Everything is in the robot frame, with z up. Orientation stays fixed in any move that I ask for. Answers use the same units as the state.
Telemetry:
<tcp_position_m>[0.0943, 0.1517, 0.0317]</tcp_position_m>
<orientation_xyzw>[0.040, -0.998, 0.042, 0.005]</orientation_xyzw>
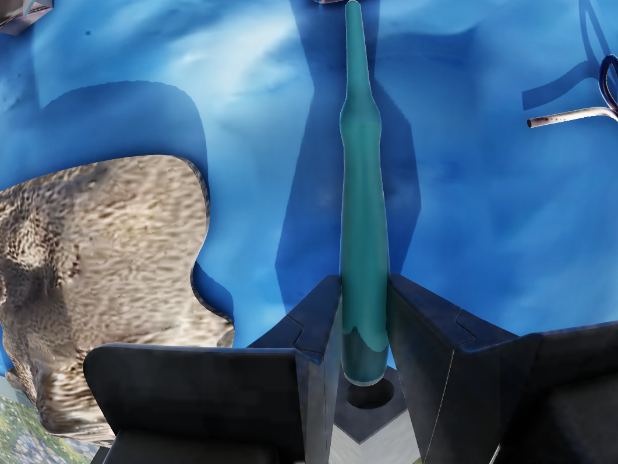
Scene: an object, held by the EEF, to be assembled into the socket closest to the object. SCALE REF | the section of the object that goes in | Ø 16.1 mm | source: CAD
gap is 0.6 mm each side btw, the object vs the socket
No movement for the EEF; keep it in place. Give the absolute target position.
[0.0943, 0.1517, 0.0317]
